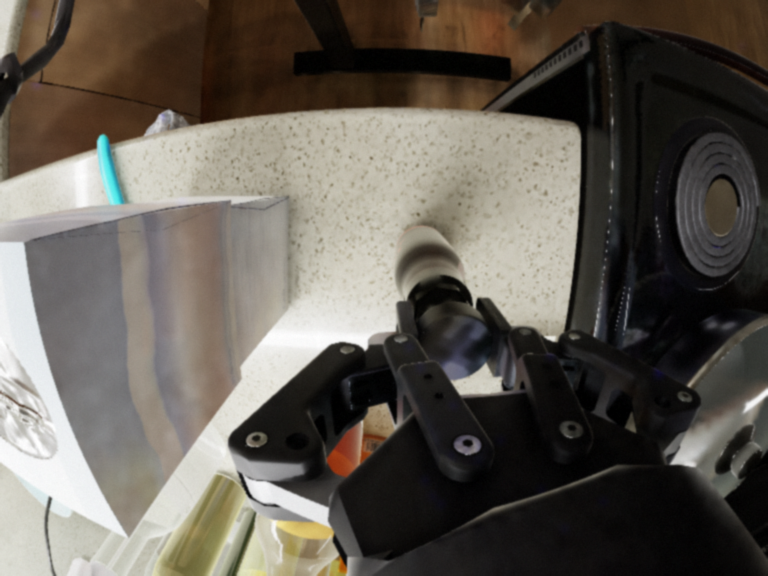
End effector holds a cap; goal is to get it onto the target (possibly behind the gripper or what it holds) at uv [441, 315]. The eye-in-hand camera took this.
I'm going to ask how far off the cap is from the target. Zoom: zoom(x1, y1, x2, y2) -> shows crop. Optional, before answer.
zoom(360, 250, 520, 410)
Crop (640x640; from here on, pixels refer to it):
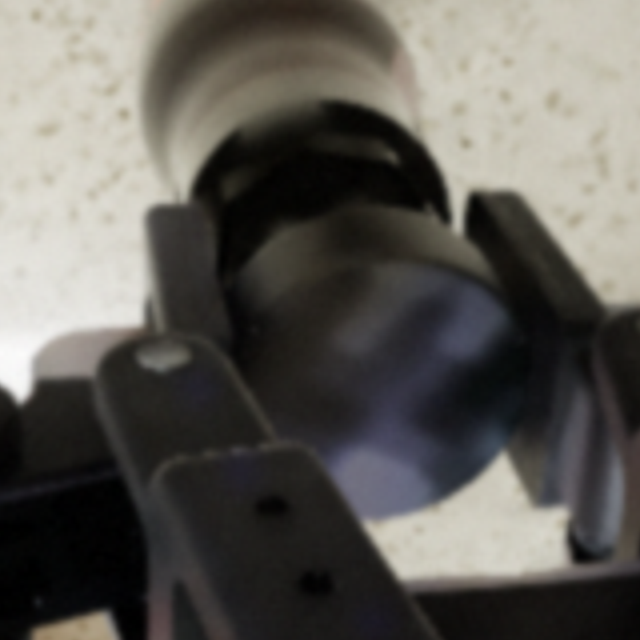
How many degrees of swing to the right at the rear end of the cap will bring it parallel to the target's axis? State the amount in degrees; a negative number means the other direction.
-1
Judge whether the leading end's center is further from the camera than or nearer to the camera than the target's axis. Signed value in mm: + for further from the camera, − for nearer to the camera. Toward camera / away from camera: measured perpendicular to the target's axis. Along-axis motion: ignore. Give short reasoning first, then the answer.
Leading end at (358, 338), target at (327, 261)
Gap along the axis ≈ 9.1 mm
Pushed straight on, it lands at (348, 306)
Its miss has a component of 49.2 px further from the camera
Scale that way ≈ 8.13 px/mm
Offset = 49.2 / 8.13 = 6.1 mm
So: 6.1
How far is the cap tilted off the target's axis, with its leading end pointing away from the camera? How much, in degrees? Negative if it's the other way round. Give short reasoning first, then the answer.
If it were straight, the cap would be seen about 25° from end-on
It's seen about 33° from end-on
Its rear end leans 33 - 25 = 8° further from the camera, so its leading end points nearer to the camera
So: -8
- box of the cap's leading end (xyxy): [209, 203, 501, 458]
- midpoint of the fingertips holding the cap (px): (330, 269)
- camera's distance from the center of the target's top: 16.3 cm
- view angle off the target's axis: 22°
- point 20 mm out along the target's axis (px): (349, 331)
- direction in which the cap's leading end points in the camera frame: [-0.03, -0.40, 0.91]
